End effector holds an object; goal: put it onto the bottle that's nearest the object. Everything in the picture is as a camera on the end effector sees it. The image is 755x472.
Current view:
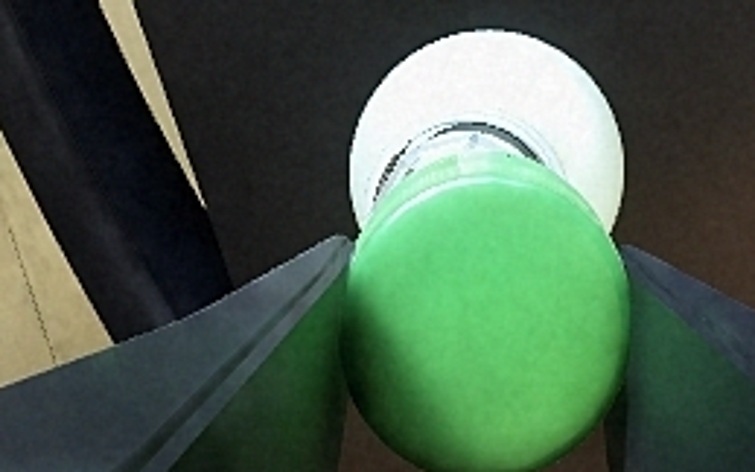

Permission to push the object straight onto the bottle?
No. Tilt the object's tail end 4.7 degrees to the left, pivoting on its leading end. Move the object 3.5 mm to the left and 2.8 mm toward the top of the picture. Then push it straight on.

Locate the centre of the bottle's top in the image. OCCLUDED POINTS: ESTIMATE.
(456,234)

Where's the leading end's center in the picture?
(482,283)

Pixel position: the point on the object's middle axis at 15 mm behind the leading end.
(487,322)

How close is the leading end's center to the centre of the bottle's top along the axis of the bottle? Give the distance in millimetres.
Hard to tell from nearly end-on: roughly 6 to 19 mm. A side view would settle it.

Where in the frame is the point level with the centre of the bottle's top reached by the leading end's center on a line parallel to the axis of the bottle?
(487,261)

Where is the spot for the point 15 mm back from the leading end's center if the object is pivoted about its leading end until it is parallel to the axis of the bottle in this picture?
(472,321)

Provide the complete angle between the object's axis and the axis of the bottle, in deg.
4.8 degrees
